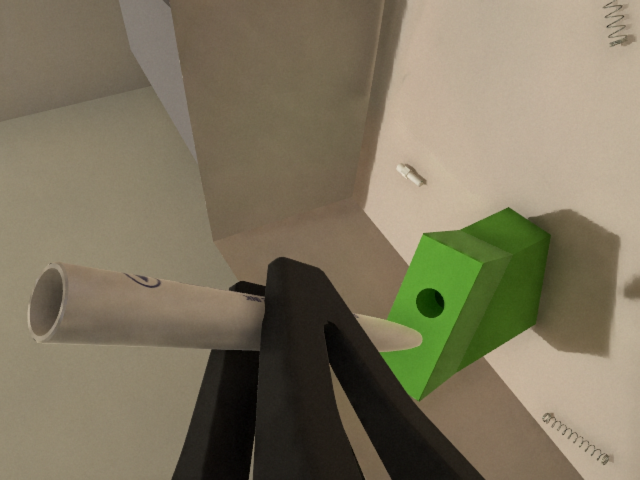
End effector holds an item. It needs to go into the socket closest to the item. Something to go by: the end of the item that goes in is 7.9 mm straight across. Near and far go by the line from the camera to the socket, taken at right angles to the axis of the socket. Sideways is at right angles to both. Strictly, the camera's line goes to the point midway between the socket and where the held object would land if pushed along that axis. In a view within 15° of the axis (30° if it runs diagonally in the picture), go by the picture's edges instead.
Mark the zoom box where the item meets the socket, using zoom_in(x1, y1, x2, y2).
zoom_in(340, 240, 500, 400)
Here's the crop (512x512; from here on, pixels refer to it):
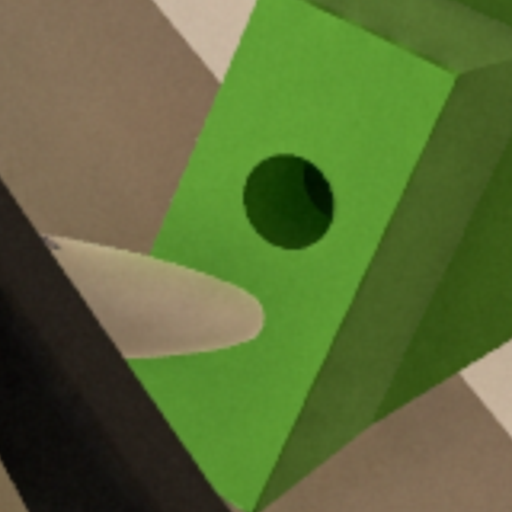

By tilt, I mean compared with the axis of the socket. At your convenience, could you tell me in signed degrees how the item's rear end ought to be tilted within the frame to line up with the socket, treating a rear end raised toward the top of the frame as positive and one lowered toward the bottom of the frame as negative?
-13.8°
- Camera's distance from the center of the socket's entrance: 15.7 cm
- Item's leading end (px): (243, 316)
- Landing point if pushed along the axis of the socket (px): (297, 288)
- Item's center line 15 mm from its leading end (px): (165, 309)
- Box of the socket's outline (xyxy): [243, 154, 334, 249]

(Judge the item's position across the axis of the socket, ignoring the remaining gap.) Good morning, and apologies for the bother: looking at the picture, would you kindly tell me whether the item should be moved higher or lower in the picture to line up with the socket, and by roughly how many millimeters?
Higher, by 8.1 mm
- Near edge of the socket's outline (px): (328, 182)
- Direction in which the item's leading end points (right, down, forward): [0.60, 0.21, 0.77]
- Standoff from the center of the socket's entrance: 13.1 mm
